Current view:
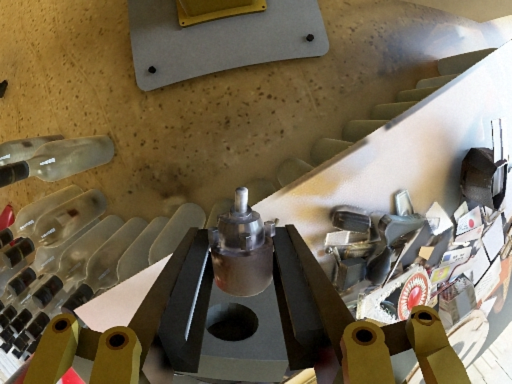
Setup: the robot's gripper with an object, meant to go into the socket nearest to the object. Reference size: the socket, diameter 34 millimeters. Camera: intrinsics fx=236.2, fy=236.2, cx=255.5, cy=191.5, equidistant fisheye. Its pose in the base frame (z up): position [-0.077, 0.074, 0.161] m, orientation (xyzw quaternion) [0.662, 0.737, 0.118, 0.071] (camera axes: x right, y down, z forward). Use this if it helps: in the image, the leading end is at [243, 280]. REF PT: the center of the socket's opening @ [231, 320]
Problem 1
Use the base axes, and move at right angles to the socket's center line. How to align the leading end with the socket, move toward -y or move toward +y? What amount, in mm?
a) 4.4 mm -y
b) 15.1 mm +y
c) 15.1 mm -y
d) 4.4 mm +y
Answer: a
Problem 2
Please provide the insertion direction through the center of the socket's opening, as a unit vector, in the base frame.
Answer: [1.00, 0.00, 0.00]
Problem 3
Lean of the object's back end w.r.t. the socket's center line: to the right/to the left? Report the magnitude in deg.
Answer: Left, 8°
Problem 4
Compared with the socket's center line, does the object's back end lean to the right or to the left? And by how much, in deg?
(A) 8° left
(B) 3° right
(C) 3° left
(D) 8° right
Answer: A
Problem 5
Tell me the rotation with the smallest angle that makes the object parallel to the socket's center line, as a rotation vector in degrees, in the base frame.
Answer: [0, -1, -8]
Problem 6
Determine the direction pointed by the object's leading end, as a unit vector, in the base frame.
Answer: [0.99, 0.14, -0.01]
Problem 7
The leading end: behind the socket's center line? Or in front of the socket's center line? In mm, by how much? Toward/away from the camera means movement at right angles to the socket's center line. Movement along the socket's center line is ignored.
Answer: In front, 7.1 mm
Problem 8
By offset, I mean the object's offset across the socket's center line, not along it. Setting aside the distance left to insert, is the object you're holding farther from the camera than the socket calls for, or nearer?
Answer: Nearer
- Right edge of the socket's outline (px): [258, 322]
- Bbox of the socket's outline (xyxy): [203, 302, 258, 341]
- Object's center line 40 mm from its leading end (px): [239, 206]
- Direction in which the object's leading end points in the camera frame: [0.03, 0.96, 0.28]
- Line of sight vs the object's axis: 53°
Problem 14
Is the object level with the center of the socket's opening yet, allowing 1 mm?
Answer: No
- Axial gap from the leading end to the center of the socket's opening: 38.3 mm
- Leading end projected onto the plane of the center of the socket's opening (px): [238, 329]
